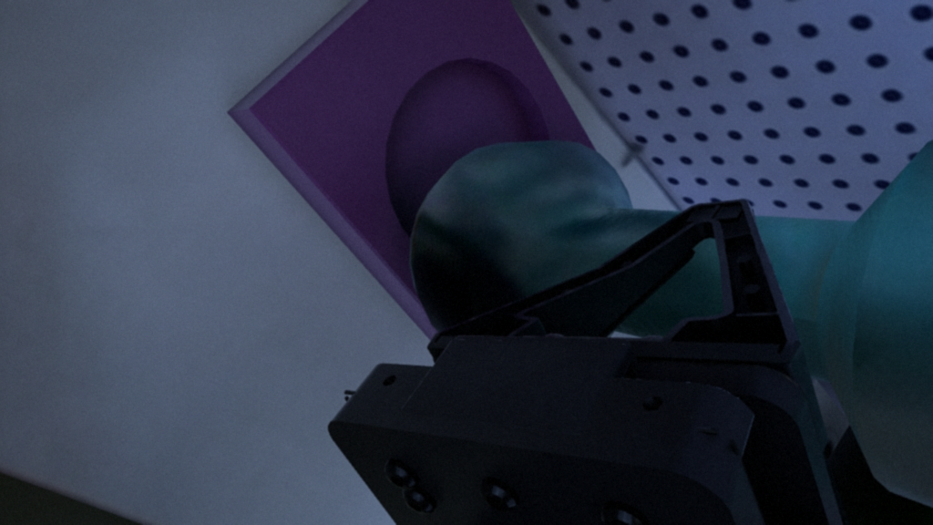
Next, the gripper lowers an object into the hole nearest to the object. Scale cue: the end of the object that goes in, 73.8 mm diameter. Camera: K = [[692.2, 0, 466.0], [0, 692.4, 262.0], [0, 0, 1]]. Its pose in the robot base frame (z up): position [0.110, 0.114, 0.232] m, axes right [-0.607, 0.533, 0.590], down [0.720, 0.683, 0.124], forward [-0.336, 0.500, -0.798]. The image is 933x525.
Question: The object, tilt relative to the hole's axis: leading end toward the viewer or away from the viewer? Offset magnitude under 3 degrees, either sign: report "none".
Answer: none
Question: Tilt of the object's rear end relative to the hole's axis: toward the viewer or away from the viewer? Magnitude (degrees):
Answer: away, 1 degree
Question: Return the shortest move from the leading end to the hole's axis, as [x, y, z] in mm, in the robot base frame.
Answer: [-24.0, -19.1, 0.0]
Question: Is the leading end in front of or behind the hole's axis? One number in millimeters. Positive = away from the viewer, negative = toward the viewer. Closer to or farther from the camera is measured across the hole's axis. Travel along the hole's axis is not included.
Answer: -1.7
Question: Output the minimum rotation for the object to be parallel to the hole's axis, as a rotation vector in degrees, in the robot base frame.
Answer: [0, 1, 0]
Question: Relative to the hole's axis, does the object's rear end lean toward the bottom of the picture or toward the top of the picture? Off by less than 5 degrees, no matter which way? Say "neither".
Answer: neither
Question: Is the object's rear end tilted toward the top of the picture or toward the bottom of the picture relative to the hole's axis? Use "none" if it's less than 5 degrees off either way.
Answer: none
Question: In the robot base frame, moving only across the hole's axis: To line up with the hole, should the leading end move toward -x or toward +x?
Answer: -x
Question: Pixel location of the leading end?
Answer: [483, 249]
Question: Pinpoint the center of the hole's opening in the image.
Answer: [475, 165]
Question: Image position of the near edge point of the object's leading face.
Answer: [407, 245]
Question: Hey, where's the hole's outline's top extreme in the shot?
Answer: [485, 59]
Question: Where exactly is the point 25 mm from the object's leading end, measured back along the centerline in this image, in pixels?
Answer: [529, 256]
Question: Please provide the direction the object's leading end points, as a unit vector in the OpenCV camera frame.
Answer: [-0.60, -0.11, 0.79]
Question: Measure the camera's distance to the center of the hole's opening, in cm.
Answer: 26.3 cm
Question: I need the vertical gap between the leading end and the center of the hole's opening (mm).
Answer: 12.1 mm
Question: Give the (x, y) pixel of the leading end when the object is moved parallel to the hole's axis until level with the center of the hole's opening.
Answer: [463, 245]
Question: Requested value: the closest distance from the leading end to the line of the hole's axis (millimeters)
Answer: 30.7 mm
